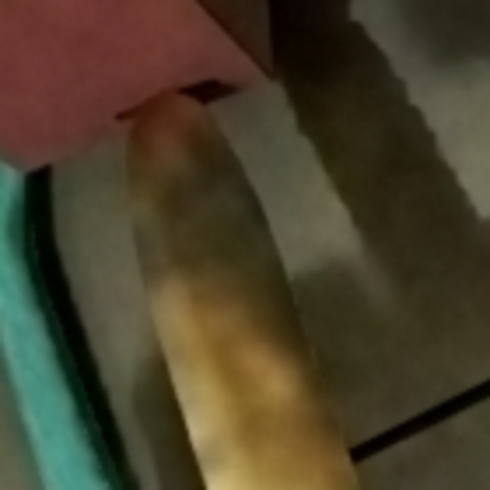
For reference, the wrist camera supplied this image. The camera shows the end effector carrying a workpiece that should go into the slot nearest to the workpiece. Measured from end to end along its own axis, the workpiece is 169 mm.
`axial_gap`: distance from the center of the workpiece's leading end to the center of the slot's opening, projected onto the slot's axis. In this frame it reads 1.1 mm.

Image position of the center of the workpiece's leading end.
(155, 95)

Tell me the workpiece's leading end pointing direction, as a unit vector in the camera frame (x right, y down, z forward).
[-0.31, -0.95, 0.09]

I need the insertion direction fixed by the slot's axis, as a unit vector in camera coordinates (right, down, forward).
[-0.09, -0.97, 0.23]

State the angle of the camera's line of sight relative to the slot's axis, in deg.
56°

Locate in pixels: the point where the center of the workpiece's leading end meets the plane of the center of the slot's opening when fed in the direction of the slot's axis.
(155, 88)

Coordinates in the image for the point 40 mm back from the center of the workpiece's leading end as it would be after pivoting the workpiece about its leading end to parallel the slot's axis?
(162, 400)

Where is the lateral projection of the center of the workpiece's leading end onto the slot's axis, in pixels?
(165, 107)

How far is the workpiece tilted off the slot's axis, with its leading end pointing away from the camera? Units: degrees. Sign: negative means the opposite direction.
-6

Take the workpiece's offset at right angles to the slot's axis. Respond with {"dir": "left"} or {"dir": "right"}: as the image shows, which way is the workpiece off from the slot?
{"dir": "left"}

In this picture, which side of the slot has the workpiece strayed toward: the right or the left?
It has strayed toward the left.

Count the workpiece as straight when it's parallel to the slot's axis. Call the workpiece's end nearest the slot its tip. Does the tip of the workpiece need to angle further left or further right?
Further right

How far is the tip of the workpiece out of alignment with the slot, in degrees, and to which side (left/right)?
14 degrees, left

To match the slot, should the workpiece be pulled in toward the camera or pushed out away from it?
Pushed out

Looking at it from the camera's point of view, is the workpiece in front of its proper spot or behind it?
front
